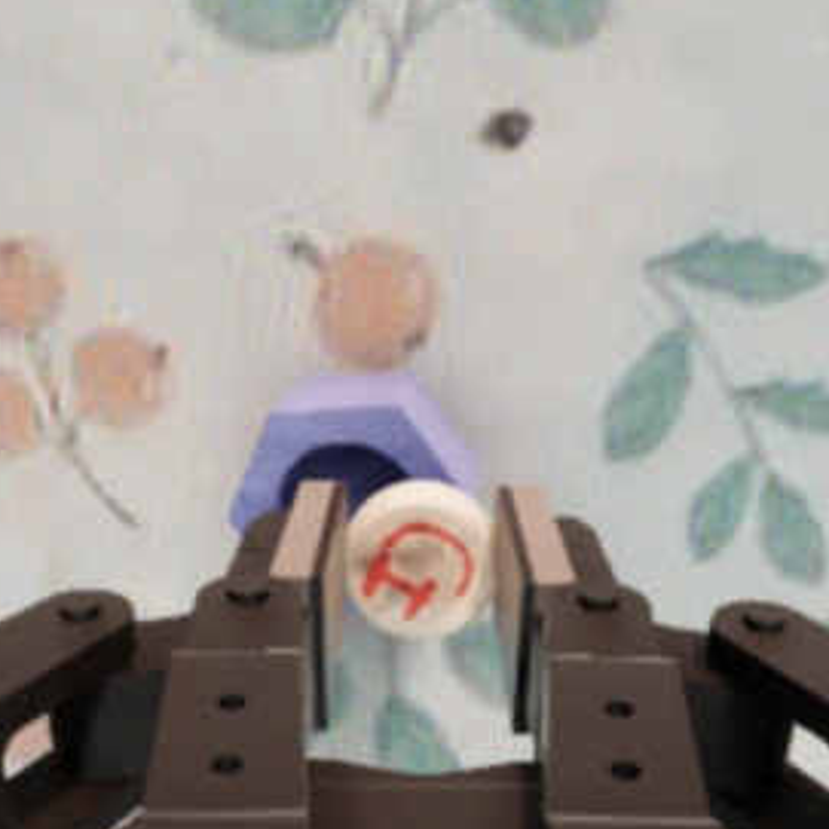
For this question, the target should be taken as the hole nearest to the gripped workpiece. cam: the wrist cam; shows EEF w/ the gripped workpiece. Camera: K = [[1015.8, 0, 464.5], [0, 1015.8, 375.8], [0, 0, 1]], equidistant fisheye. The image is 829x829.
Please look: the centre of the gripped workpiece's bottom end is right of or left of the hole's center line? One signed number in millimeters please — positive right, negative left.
13
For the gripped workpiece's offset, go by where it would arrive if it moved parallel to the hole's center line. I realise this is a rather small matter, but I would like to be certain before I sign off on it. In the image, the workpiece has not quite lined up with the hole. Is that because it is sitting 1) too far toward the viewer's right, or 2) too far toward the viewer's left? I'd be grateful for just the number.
1
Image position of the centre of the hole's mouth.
[347, 514]
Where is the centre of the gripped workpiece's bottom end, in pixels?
[421, 547]
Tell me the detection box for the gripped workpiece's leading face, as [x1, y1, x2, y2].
[347, 478, 495, 612]
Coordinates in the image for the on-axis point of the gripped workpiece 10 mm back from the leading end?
[420, 574]
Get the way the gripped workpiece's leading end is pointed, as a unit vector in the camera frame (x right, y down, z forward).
[-0.03, -0.24, 0.97]
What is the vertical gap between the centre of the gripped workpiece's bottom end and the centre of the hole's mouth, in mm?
12 mm
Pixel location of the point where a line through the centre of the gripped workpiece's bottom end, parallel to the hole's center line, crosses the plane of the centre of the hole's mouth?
[427, 518]
